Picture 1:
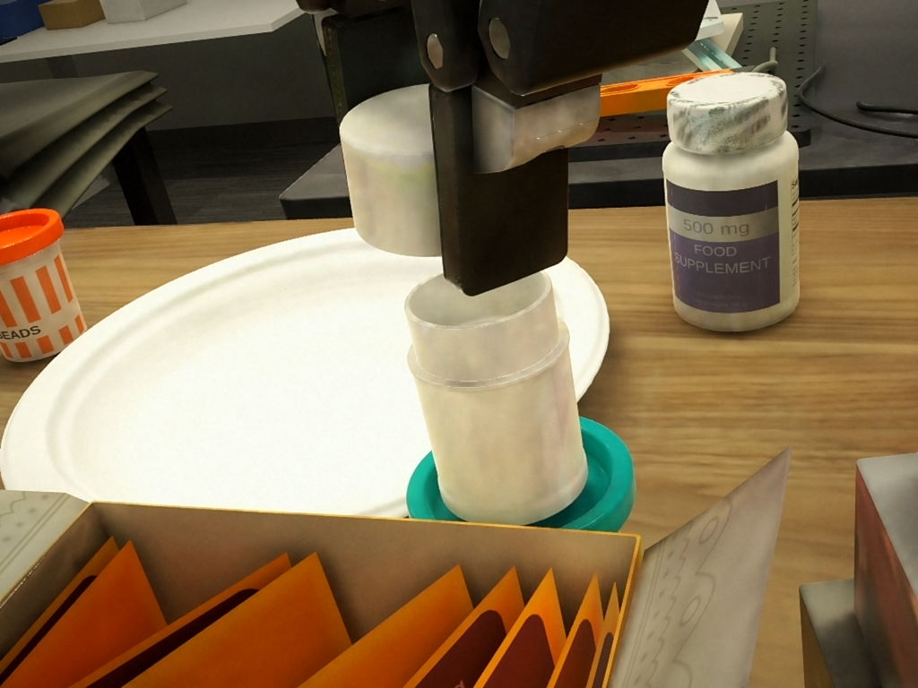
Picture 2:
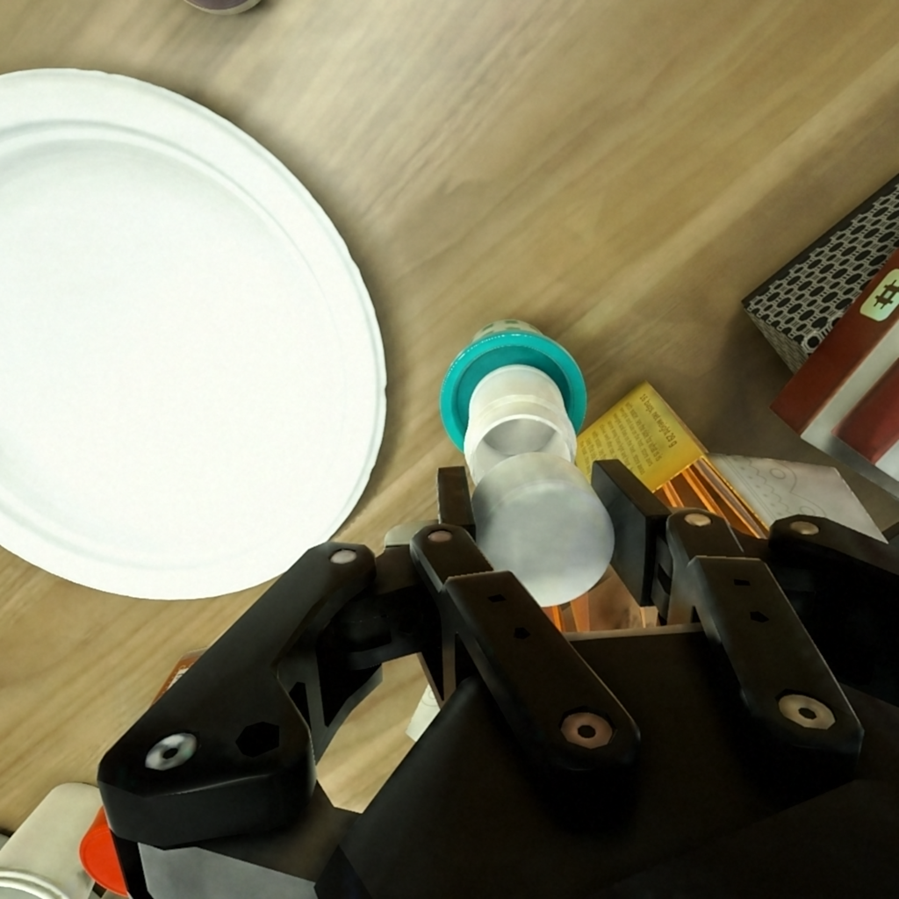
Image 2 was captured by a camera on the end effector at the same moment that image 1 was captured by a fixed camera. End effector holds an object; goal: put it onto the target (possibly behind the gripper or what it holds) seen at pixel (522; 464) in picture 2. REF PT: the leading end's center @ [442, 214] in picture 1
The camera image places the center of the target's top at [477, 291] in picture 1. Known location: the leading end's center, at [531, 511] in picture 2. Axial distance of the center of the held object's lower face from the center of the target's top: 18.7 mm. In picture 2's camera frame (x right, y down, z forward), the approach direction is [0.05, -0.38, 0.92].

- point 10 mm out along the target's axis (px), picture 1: [468, 245]
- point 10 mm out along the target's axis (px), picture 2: [524, 479]
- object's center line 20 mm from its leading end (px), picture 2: [547, 549]
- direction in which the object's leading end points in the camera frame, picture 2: [-0.07, -0.35, 0.93]
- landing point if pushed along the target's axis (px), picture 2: [526, 480]
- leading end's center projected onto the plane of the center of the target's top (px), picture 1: [459, 302]
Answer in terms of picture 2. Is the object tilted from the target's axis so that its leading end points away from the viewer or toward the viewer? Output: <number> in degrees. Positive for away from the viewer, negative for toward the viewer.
1
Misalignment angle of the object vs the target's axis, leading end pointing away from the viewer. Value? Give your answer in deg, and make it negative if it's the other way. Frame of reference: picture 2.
1
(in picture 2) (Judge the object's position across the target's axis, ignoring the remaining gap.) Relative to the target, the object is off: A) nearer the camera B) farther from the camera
B
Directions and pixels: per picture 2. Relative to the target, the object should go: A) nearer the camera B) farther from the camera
A
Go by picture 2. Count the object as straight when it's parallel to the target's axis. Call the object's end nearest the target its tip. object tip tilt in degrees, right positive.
-7
